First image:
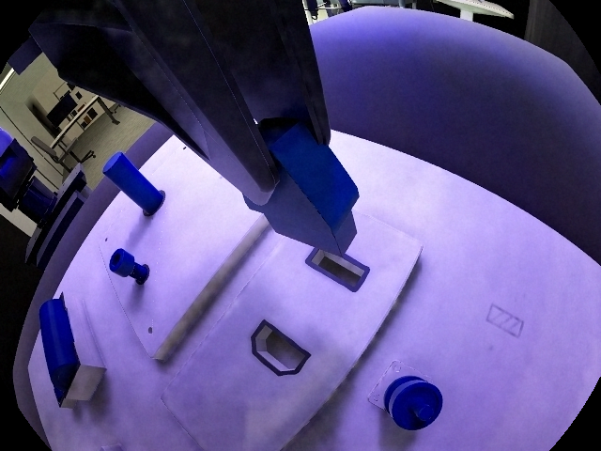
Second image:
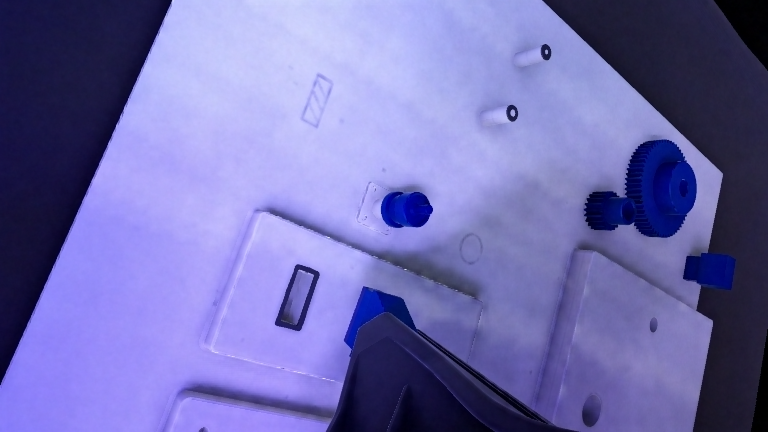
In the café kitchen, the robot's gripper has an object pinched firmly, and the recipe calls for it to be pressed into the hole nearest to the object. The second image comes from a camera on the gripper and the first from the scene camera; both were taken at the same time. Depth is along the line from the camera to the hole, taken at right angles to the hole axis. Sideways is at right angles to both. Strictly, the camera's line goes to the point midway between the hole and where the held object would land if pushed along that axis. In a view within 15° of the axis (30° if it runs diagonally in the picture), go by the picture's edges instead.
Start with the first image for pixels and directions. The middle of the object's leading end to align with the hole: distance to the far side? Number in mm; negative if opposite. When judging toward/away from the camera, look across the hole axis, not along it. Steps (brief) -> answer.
The first image: leading end at (313, 232), hole at (337, 265)
The second image: leading end at (362, 315), hole at (298, 297)
Let g be the gap along the axis, d the offset away from the first image's camera, and s the offset to the right in the first image
s ≈ -3.6 mm
In the first image it looks 8.3 mm out along the axis: 0.35 g + 0.93 d + 0.06 s = 8.3
In the second image it looks 20.9 mm out along the axis: 0.46 g - 0.59 d - 0.66 s = 20.9
Solving: g = 35.1 mm, d = -4.0 mm
Answer: 4.0

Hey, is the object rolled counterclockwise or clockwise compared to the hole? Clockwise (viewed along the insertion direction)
counterclockwise

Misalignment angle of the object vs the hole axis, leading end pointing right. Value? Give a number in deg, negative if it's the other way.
4

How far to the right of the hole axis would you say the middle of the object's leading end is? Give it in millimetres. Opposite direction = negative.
-3.6

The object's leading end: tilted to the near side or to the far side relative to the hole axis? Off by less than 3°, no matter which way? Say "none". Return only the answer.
near side

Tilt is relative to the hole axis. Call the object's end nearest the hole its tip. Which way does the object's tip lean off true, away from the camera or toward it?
Toward
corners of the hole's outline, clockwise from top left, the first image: (321, 245), (365, 270), (354, 287), (310, 260)
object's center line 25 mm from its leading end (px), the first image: (267, 132)
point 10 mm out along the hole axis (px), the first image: (334, 255)
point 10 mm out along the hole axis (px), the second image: (310, 301)
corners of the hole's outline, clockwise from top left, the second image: (298, 268), (315, 275), (298, 326), (280, 320)
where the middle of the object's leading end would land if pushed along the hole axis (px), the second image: (311, 299)
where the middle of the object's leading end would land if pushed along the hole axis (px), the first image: (330, 278)

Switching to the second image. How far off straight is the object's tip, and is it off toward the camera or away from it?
5°, away from the camera

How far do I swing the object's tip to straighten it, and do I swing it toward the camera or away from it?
5°, toward the camera
